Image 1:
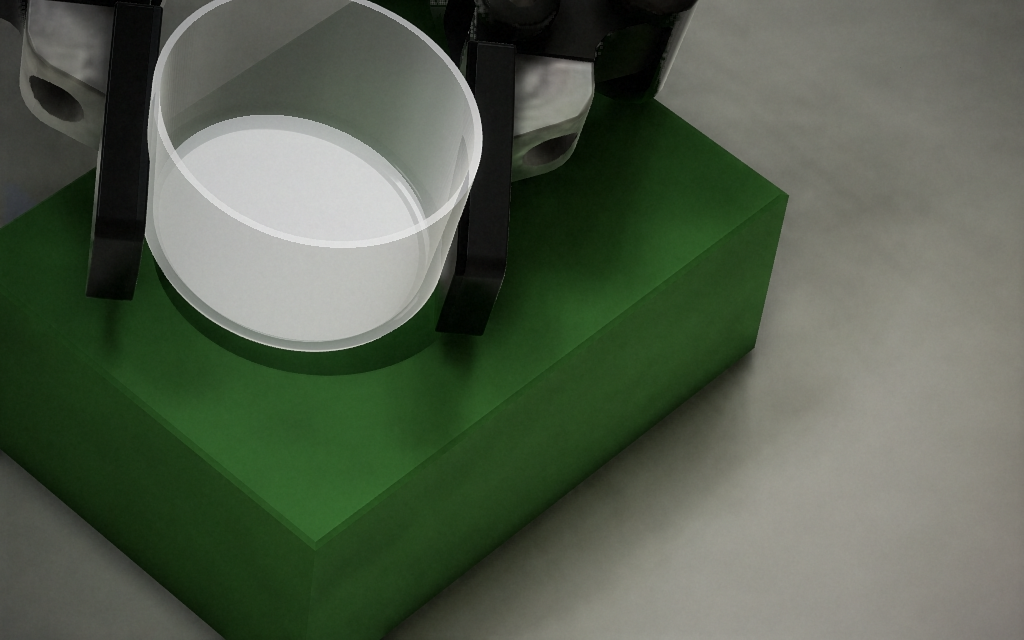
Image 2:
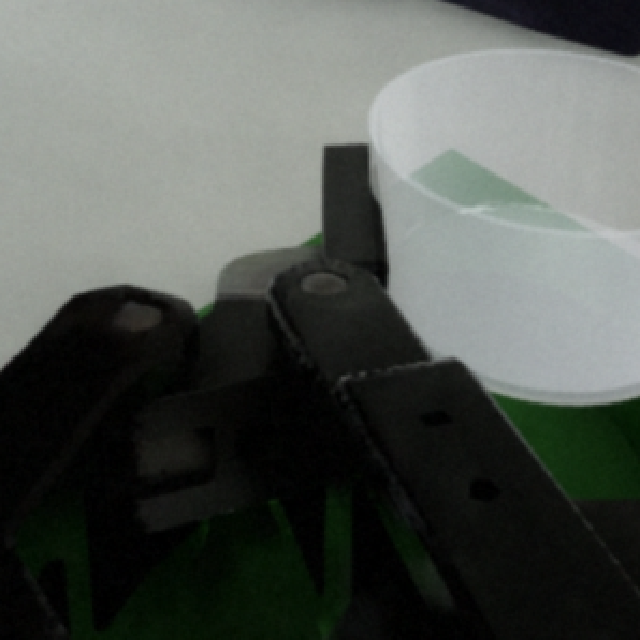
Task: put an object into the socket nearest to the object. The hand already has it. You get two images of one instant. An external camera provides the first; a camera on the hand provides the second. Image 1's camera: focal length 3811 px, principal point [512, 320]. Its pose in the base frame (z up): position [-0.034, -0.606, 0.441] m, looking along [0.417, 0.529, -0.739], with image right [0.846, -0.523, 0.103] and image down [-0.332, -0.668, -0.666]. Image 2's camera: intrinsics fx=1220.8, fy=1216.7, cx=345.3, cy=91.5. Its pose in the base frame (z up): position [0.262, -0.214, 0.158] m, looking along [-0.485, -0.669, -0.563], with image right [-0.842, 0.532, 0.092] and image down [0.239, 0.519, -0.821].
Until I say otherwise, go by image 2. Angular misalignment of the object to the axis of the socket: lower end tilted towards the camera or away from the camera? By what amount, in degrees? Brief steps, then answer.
If it were straight, the object would be seen about 48° from end-on
It's seen about 52° from end-on
Its top leans 52 - 48 = 4° away from the camera, so its lower end points towards the camera
Answer: 4° towards
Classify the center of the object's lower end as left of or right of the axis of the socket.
Right
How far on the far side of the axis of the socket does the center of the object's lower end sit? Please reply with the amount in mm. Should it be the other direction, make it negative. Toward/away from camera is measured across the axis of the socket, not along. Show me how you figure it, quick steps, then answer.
Image 2: lower end at [536, 301], socket at [503, 388]
Image 1: lower end at [290, 234], socket at [310, 255]
Let g be the gap along the axis, d the offset away from image 2's camera, and s the offset to the right in image 2
s ≈ 1.5 mm
In image 2 it looks 12.2 mm out along the axis: 0.69 g + 0.72 d = 12.2
In image 1 it looks 2.7 mm out along the axis: 0.68 g - 0.71 d + 0.19 s = 2.7
Solving: g = 10.6 mm, d = 6.8 mm
Answer: 6.8
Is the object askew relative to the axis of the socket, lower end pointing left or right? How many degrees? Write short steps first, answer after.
Lower end at [536, 301]
20 mm back along its center line: [550, 175]
If it were straight, that would be at [565, 184]
The difference has a component of 17.1 px left
At about 8.17 px/mm, that's 17.1 / 8.17 = 2.1 mm
Its top leans asin(2.1 / 20) = 6° that way, so its lower end points right
Answer: 6° right
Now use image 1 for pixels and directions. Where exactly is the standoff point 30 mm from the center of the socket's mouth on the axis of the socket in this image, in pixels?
[324, 109]
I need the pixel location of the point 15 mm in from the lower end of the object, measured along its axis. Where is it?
[305, 169]
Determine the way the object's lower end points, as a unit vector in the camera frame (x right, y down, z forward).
[-0.18, 0.59, 0.79]
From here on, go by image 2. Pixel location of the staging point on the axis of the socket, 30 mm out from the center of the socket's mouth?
[545, 218]
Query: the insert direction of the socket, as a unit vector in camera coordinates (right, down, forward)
[-0.09, 0.82, 0.56]
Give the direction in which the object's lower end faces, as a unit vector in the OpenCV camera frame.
[-0.01, 0.87, 0.49]
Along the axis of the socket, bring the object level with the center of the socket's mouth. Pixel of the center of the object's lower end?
[523, 356]
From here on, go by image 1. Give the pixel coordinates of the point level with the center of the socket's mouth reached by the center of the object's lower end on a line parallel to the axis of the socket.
[285, 285]
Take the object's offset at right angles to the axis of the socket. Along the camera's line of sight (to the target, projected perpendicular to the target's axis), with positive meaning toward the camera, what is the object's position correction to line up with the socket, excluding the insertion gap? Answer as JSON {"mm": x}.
{"mm": -6.2}
